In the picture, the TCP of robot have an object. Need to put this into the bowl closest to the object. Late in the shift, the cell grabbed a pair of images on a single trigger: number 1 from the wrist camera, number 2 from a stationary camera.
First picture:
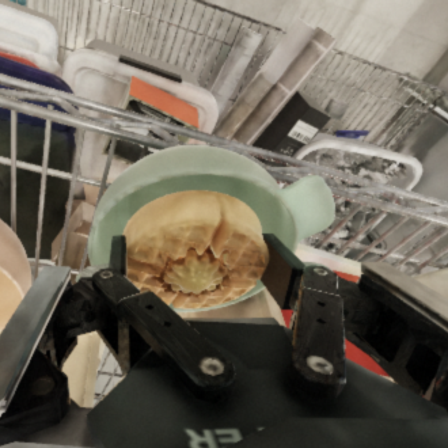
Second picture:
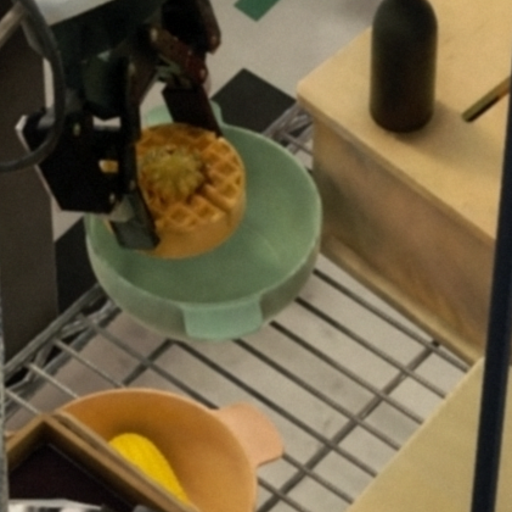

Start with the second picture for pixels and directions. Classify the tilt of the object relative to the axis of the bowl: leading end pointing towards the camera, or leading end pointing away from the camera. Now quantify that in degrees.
0°
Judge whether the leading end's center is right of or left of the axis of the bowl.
left
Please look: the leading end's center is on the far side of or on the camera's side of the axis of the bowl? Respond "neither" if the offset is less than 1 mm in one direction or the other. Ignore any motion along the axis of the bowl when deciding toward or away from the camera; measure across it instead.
far side
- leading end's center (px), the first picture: [189, 240]
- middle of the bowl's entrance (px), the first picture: [189, 257]
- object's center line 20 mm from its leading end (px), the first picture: [193, 269]
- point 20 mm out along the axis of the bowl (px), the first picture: [193, 285]
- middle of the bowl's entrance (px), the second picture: [202, 213]
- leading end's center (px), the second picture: [172, 204]
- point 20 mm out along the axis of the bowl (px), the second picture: [203, 187]
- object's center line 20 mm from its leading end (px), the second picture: [173, 178]
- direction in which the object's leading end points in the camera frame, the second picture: [-0.01, 0.66, 0.75]
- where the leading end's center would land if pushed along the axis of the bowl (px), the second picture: [172, 206]
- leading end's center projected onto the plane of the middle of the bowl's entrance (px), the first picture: [189, 238]
